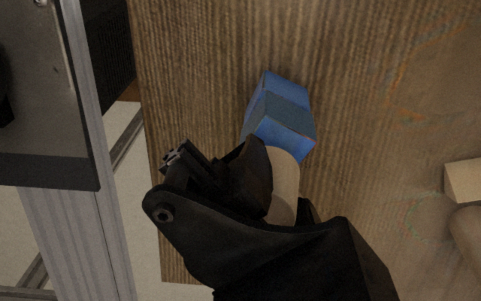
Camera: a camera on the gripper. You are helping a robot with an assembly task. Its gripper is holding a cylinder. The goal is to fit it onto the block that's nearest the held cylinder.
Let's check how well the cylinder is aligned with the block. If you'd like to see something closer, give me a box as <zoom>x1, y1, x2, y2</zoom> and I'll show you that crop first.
<zoom>190, 70, 370, 250</zoom>
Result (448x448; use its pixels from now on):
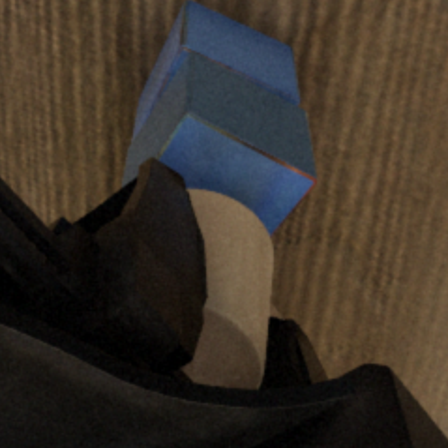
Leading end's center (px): (195, 250)
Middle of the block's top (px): (214, 201)
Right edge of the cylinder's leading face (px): (273, 258)
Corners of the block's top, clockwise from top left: (186, 108), (320, 180), (239, 284), (112, 220)
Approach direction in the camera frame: [0.09, -0.53, 0.84]
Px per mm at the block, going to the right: 5.1
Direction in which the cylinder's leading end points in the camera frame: [0.17, -0.58, 0.79]
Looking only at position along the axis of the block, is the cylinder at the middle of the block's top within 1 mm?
No
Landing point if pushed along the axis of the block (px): (197, 214)
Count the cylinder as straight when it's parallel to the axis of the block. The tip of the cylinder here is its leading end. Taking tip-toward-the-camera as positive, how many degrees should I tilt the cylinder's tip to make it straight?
-4 degrees
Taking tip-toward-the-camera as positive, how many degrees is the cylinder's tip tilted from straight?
4 degrees
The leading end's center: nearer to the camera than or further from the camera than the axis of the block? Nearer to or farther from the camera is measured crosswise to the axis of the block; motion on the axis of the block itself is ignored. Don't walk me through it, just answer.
Further
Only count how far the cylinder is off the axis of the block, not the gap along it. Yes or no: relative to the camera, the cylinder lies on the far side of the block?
Yes
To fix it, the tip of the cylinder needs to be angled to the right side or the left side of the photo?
It needs to be angled to the left side.
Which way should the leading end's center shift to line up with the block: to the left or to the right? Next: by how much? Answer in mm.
Right, 3.3 mm
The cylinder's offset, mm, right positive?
-3.3 mm
